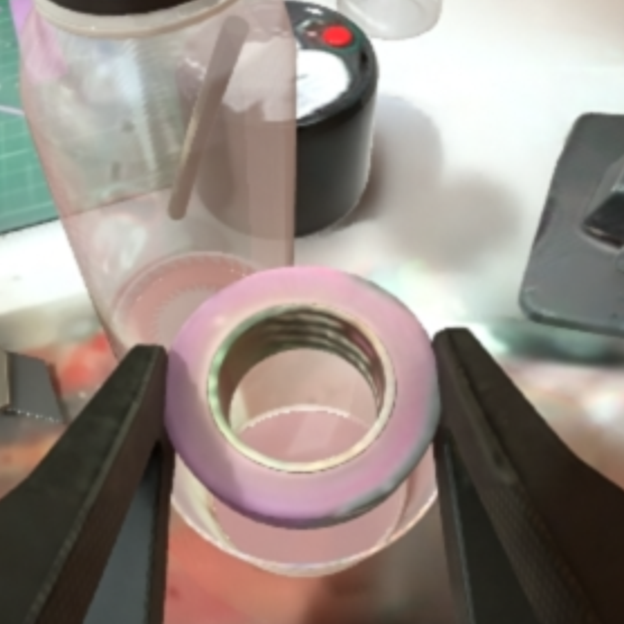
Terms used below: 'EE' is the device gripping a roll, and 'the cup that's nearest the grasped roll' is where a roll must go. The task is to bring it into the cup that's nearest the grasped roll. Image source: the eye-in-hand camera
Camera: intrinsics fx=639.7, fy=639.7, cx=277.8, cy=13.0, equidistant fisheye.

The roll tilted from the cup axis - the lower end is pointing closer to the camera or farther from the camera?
farther

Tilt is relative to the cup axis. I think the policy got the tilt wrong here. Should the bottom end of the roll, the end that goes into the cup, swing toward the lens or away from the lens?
toward

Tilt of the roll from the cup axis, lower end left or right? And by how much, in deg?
0°
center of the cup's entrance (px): [302, 425]
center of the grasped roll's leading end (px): [303, 413]
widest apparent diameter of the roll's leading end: 246 px
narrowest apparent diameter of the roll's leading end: 221 px
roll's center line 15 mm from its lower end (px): [302, 388]
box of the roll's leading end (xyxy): [179, 307, 426, 529]
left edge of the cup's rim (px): [154, 424]
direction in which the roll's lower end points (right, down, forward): [0.04, 0.78, 0.62]
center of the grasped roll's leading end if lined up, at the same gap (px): [302, 415]
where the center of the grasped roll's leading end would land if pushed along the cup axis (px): [303, 423]
